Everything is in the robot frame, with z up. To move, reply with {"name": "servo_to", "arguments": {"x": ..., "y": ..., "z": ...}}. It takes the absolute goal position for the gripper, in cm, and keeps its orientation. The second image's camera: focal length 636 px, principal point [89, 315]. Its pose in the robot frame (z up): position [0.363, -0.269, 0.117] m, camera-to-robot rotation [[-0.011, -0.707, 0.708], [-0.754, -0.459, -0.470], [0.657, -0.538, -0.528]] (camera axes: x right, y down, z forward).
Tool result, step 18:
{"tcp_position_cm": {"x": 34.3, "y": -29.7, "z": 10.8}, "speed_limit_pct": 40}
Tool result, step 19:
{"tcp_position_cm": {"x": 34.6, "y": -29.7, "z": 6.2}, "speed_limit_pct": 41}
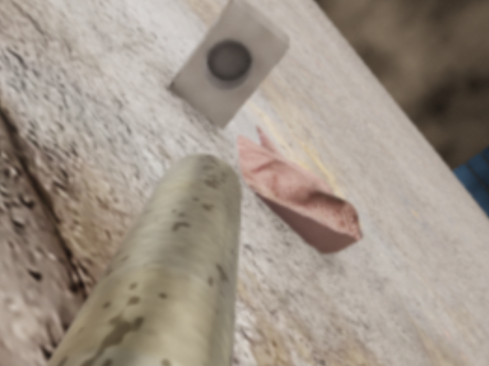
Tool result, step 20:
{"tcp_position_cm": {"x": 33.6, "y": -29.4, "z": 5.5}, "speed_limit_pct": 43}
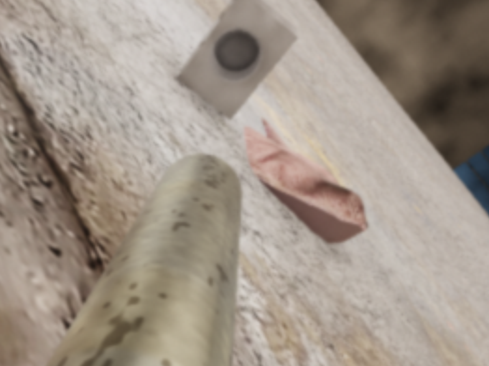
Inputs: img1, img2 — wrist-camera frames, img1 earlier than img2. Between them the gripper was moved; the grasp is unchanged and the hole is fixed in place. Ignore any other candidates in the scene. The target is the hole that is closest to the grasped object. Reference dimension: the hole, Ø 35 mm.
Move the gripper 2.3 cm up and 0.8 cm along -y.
{"name": "servo_to", "arguments": {"x": 33.6, "y": -30.2, "z": 7.8}}
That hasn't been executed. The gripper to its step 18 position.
{"name": "servo_to", "arguments": {"x": 34.3, "y": -29.7, "z": 10.8}}
